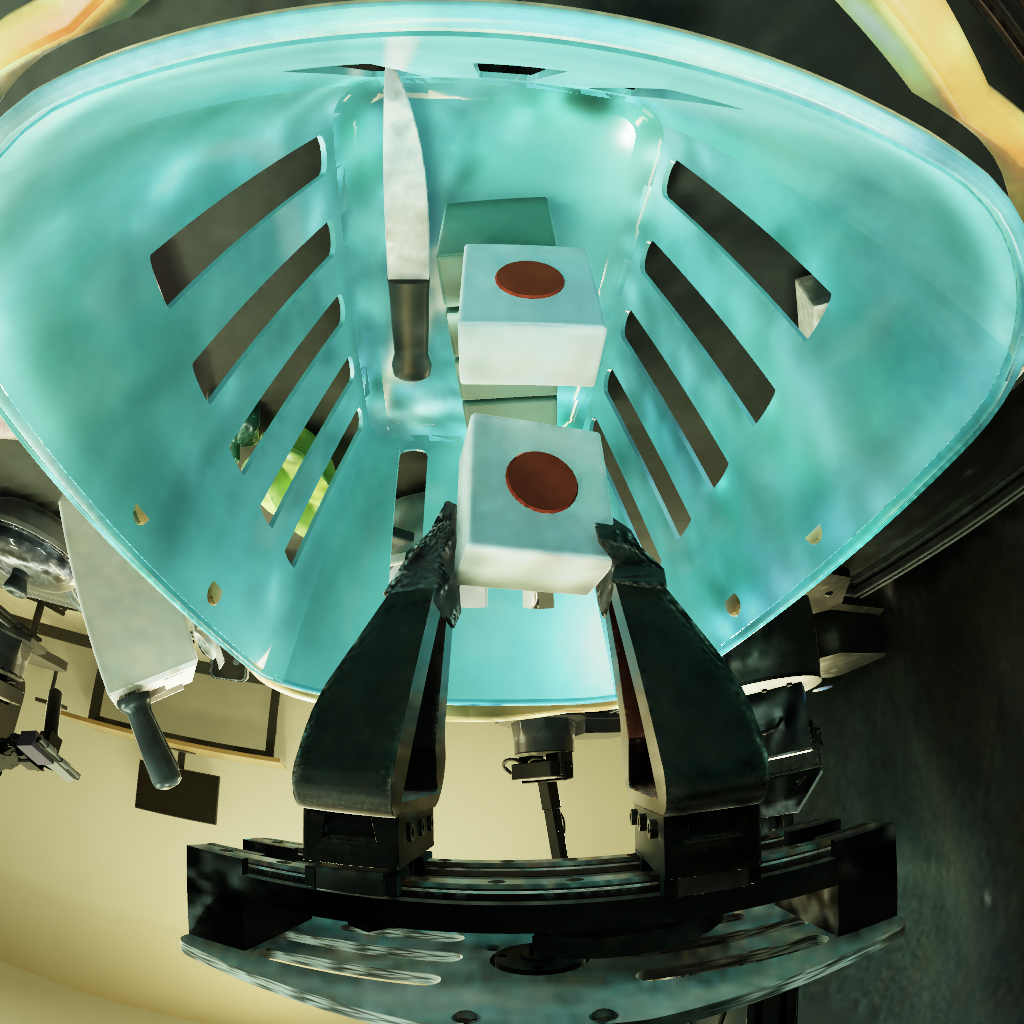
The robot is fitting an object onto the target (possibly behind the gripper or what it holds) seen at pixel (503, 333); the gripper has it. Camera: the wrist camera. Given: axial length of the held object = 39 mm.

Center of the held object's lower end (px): (528, 445)
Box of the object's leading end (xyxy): [458, 410, 601, 475]
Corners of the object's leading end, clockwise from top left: (471, 410), (601, 431), (576, 475), (458, 459)
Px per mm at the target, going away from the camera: 2.4
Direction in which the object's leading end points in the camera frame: [-0.02, -0.84, 0.54]
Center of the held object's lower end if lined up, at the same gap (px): (505, 437)
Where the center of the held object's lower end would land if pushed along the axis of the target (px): (522, 340)
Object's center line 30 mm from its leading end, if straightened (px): (533, 541)
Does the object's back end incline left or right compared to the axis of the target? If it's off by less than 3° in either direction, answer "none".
none
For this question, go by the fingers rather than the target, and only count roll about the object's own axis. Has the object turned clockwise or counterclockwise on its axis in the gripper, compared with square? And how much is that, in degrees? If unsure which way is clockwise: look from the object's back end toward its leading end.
Clockwise, 18°
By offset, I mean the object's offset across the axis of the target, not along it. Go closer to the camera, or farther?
Closer.
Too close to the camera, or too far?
Too far.
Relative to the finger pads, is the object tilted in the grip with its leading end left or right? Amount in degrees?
0°
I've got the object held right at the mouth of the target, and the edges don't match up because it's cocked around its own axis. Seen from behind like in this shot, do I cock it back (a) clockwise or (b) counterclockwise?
b
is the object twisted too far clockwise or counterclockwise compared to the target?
clockwise
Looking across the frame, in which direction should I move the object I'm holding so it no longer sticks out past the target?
To the left.
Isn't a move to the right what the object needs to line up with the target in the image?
No
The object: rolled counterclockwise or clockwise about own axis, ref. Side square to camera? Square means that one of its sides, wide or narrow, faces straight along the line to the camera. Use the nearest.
Clockwise
